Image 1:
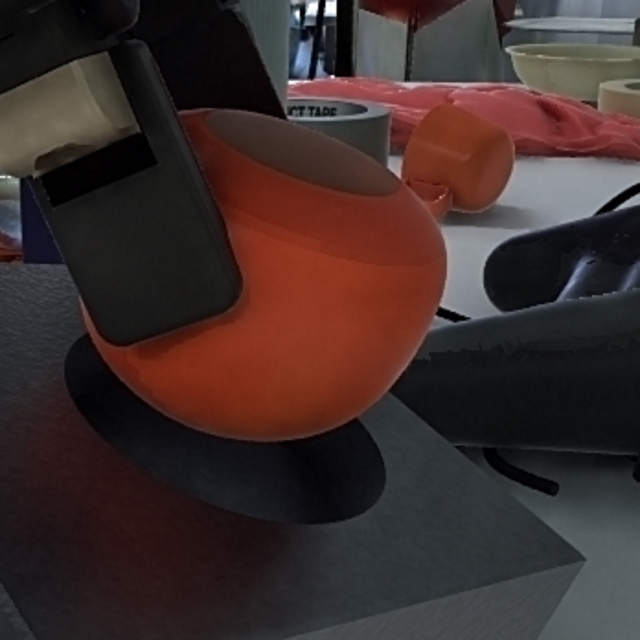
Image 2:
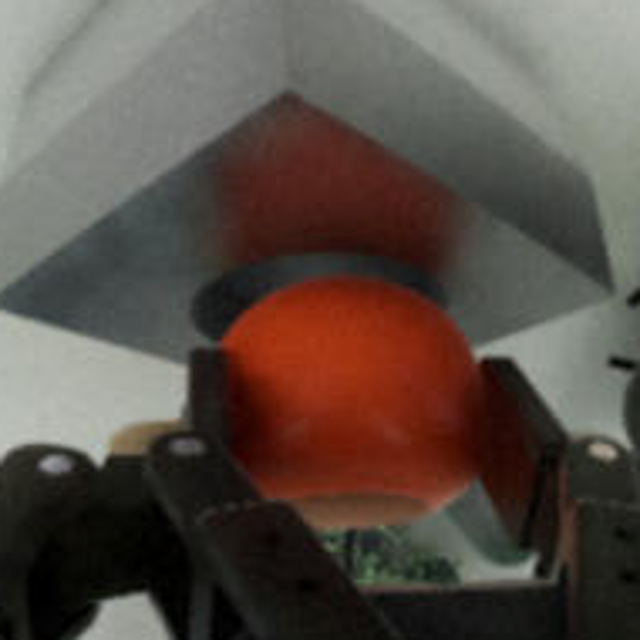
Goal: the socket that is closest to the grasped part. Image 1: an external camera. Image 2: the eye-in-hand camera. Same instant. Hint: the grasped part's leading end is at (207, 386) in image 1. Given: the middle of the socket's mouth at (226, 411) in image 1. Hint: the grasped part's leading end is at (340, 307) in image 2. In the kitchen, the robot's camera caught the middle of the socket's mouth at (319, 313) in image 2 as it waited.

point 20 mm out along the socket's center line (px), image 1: (271, 307)
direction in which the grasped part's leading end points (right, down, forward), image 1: [-0.30, 0.87, 0.39]
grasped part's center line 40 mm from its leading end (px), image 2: (346, 493)
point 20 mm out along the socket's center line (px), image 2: (323, 401)
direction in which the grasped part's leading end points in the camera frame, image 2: [0.04, -0.91, 0.41]
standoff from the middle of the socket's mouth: 1 mm
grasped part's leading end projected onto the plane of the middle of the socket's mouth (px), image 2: (340, 304)
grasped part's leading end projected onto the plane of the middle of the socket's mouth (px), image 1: (206, 389)
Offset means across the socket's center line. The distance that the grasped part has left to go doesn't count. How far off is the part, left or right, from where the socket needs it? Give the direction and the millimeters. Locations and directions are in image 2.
5 mm right
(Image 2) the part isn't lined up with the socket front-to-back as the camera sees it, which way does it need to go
back, away from the camera
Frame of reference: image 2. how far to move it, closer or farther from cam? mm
farther, 4 mm
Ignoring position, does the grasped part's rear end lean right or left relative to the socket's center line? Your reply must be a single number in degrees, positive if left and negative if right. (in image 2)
1
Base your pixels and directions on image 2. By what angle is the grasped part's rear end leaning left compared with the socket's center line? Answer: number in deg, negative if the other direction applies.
1
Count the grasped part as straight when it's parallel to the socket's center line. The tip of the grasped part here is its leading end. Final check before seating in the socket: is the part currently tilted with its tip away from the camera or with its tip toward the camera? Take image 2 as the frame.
It is tilted with its tip 2° away from the camera.
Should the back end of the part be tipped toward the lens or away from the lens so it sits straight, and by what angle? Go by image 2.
Away from the lens, 2°
